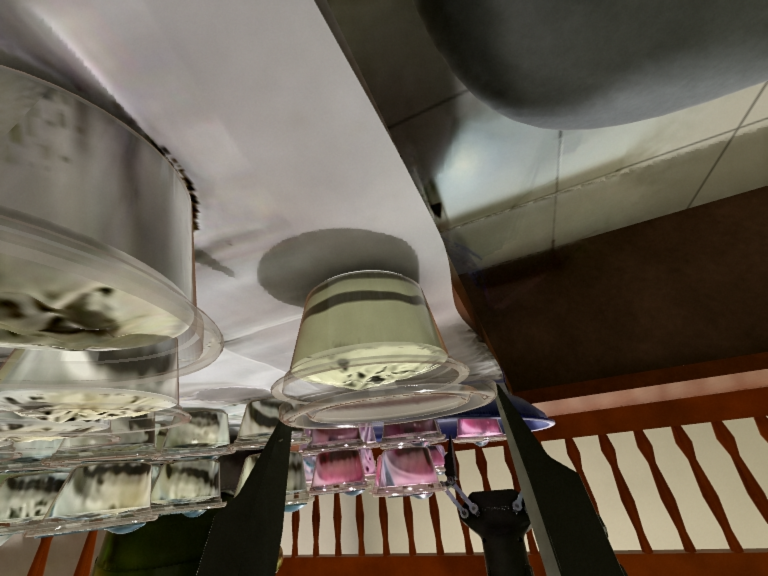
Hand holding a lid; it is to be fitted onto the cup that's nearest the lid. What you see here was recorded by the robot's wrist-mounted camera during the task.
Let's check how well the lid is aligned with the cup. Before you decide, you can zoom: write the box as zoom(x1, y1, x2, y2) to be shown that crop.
zoom(180, 136, 620, 576)
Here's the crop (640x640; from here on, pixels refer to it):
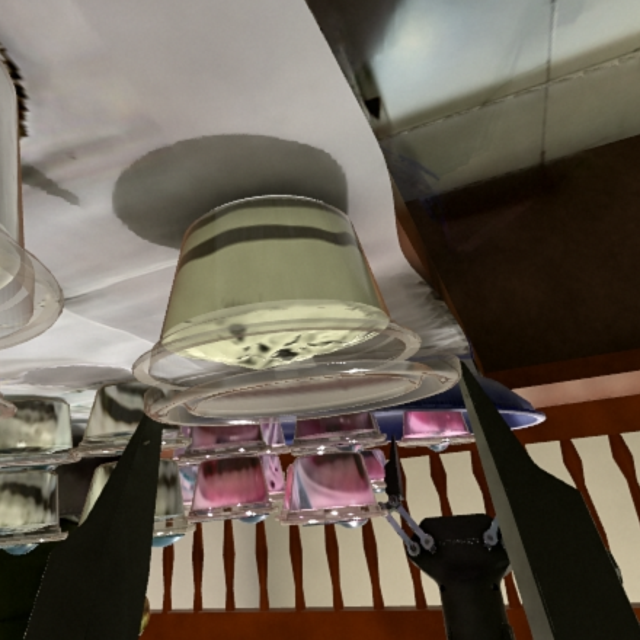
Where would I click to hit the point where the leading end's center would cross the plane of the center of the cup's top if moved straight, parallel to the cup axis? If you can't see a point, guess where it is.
(301, 360)
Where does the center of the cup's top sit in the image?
(280, 366)
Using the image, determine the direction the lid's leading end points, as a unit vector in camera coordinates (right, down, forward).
[-0.10, -0.87, 0.48]
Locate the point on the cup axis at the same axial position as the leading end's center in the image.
(282, 392)
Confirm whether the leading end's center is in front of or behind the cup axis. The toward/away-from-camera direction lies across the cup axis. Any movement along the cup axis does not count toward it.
in front
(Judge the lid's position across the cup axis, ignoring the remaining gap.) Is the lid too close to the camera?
Yes.
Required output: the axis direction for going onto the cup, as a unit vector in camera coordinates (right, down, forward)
[-0.10, -0.88, 0.47]
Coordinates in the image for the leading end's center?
(303, 386)
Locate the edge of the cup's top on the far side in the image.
(284, 388)
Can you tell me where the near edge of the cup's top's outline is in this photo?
(272, 328)
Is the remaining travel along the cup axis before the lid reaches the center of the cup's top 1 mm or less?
no
